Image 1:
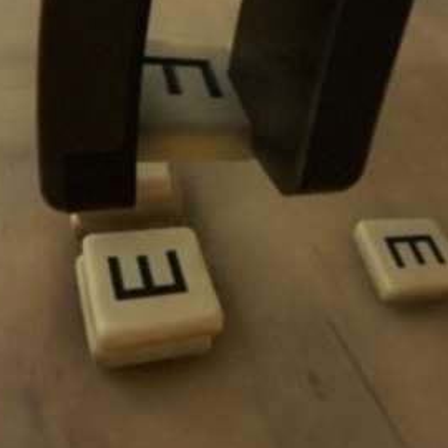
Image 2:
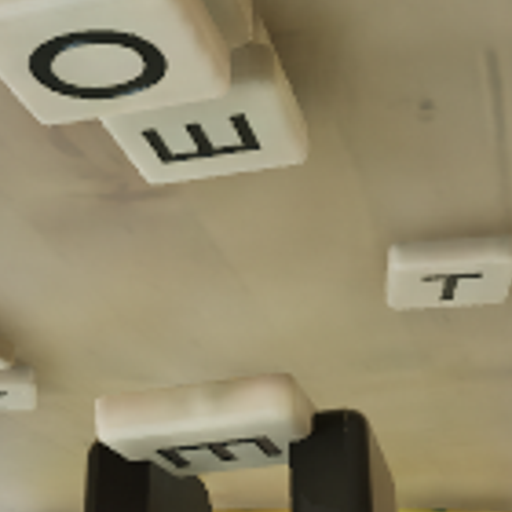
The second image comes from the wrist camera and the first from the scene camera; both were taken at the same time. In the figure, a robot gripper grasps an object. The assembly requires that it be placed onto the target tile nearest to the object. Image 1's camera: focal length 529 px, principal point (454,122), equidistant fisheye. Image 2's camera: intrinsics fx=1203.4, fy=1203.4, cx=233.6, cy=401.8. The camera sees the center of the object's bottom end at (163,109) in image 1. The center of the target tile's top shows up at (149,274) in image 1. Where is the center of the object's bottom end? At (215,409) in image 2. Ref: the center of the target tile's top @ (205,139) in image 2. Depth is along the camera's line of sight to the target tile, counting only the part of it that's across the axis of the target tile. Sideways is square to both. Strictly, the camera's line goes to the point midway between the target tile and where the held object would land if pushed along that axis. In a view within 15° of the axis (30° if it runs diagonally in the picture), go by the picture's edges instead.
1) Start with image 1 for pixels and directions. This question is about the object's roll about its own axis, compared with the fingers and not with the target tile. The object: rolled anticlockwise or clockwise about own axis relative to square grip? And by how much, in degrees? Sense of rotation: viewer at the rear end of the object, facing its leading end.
Clockwise, 1°
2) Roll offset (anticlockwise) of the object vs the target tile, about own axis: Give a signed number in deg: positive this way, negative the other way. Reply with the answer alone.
0
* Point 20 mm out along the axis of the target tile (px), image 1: (154,173)
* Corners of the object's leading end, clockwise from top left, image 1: (81,62), (221,70), (262,162), (85,164)
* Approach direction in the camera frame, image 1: [-0.40, 0.80, 0.45]
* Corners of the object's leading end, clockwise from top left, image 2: (90,395), (290,369), (327,420), (153,442)
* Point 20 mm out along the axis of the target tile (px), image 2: (211,319)
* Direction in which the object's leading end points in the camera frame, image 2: [-0.06, -0.96, 0.28]
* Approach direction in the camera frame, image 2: [-0.03, -0.96, 0.26]
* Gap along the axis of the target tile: 29.4 mm
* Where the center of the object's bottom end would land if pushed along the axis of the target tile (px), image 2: (207,138)
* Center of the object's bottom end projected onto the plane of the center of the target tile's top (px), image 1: (150,273)
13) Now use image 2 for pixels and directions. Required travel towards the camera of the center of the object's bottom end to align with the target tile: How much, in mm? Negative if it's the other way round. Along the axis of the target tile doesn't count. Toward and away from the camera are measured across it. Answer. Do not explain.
-0.3
